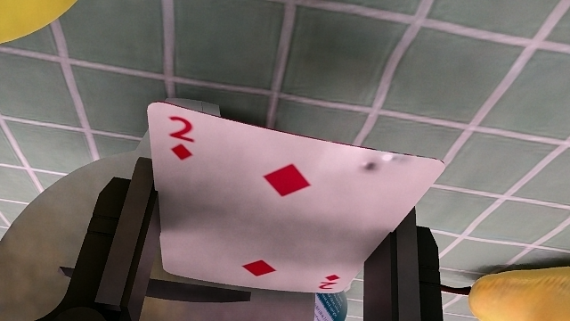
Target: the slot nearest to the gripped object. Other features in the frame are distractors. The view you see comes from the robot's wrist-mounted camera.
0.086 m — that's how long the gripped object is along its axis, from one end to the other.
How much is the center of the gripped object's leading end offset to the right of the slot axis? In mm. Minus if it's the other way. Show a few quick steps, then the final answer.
Leading end at (253, 285), slot at (154, 288)
Gap along the axis ≈ 3.2 mm
Pushed straight in, it lands at (252, 288)
Its miss has a component of 98.1 px right
Scale that way ≈ 3.18 px/mm
Offset = 98.1 / 3.18 = 30.8 mm
Final answer: 30.8
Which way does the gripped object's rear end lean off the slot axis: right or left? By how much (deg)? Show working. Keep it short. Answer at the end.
Leading end at (253, 285)
50 mm back along its center line: (273, 218)
If it were straight, that would be at (269, 223)
The difference has a component of 4.8 px right
At about 4.19 px/mm, that's 4.8 / 4.19 = 1.1 mm
Its rear end leans asin(1.1 / 50) = 1° that way, so its leading end points left
Final answer: right, 1°
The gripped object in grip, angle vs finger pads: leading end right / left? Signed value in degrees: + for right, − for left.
1
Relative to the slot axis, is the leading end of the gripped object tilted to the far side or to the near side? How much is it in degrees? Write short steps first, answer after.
If it were straight, the gripped object would be seen about 17° from end-on
It's seen about 19° from end-on
Its rear end leans 19 - 17 = 2° to the far side, so its leading end points to the near side
Final answer: near side, 2°
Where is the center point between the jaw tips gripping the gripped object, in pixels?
(272, 205)
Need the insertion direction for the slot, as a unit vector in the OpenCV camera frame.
[-0.13, 0.49, 0.86]
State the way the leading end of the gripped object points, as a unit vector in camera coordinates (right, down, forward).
[-0.15, 0.52, 0.84]
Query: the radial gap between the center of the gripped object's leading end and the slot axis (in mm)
30.9 mm
